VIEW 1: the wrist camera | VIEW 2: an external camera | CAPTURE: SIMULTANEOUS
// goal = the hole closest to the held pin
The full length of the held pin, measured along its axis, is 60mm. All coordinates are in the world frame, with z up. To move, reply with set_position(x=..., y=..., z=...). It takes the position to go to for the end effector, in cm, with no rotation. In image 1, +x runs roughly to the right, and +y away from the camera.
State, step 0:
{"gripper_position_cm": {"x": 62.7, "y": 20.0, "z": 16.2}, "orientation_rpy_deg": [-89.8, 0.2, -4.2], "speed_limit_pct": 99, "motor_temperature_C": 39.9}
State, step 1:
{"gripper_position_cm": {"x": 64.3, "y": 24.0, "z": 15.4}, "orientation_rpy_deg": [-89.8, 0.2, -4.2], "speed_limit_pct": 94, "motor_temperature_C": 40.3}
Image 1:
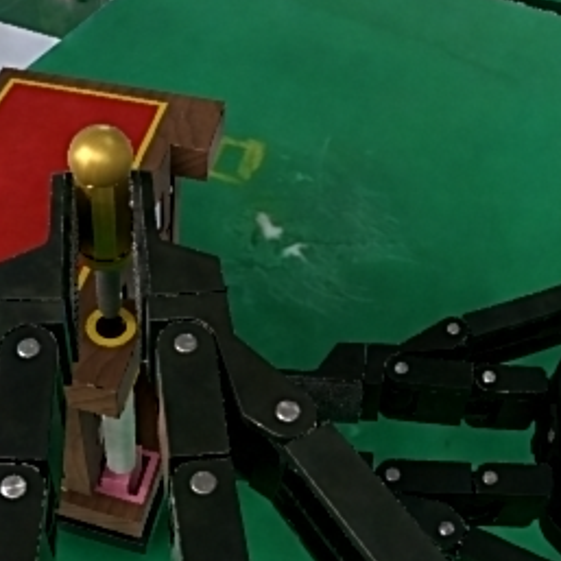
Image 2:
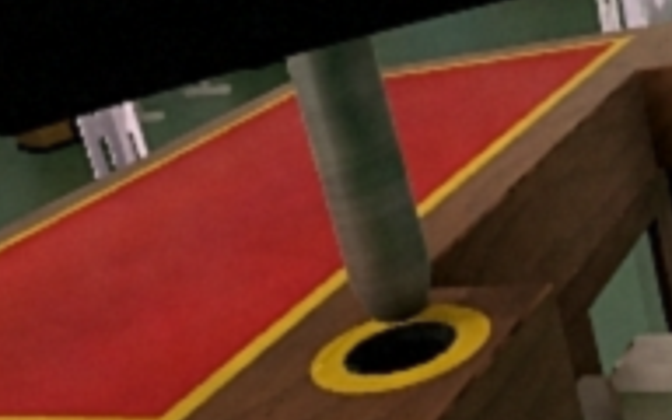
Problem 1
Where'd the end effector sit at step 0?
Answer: {"x": 62.7, "y": 20.0, "z": 16.2}

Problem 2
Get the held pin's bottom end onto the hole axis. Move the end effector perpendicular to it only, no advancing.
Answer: set_position(x=64.3, y=23.7, z=15.4)
